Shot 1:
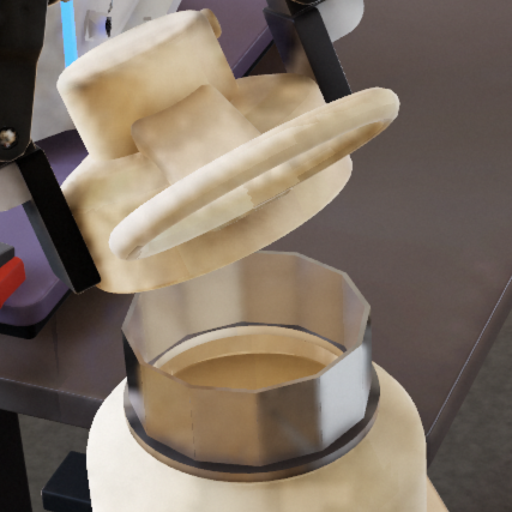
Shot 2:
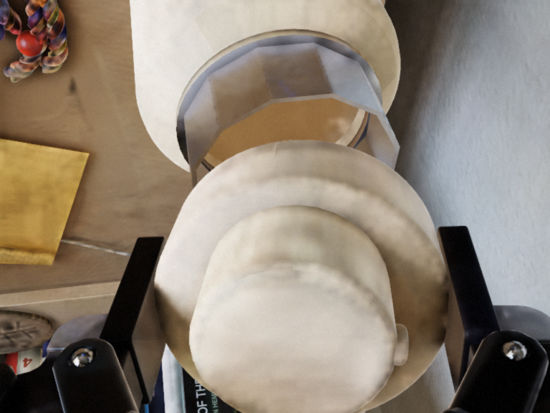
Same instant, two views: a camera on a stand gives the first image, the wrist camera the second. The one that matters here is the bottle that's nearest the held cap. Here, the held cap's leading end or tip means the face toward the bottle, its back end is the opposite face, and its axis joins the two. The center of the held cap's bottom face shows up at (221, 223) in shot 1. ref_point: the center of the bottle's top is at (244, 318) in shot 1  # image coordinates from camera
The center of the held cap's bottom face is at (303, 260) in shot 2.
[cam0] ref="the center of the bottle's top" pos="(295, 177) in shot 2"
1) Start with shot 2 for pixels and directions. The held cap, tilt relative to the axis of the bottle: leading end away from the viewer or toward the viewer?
Away

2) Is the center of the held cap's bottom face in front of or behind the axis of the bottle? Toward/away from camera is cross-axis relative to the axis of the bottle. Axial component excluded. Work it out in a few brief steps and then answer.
Shot 2: leading end at (303, 260), bottle at (295, 177)
Shot 1: leading end at (221, 223), bottle at (244, 318)
Let g be the gap along the axis, d the offset away from shot 2's camera, and s the offset to the right in shot 2
s ≈ -4.2 mm
In shot 2 it looks 21.7 mm out along the axis: 0.74 g + 0.67 d + 0.01 s = 21.7
In shot 1 it looks 23.9 mm out along the axis: 0.82 g - 0.5 d + 0.29 s = 23.9
Solving: g = 30.1 mm, d = -0.8 mm
Answer: In front

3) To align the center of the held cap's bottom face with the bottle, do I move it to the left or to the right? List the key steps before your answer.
Leading end at (303, 260), bottle at (295, 177)
Gap along the axis ≈ 30.3 mm
Pushed straight on, it lands at (281, 179)
Its miss has a component of 14.0 px to the left
Scale that way ≈ 3.35 px/mm
Offset = 14.0 / 3.35 = 4.2 mm
Answer: Right

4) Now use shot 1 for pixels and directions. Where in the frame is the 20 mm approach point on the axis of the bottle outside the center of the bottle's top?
(240, 253)

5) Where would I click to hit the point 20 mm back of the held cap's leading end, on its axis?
(188, 152)

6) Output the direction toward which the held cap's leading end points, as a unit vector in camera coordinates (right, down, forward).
[0.44, 0.86, 0.26]

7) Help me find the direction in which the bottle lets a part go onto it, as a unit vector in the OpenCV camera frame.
[0.12, 0.82, 0.56]

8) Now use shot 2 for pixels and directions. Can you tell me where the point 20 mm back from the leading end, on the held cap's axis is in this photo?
(300, 306)

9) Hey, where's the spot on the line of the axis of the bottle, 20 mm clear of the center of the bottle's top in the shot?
(310, 228)

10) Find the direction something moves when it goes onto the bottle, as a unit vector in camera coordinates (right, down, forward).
[-0.19, -0.74, 0.65]

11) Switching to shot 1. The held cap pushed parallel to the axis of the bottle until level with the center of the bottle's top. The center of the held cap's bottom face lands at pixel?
(229, 322)
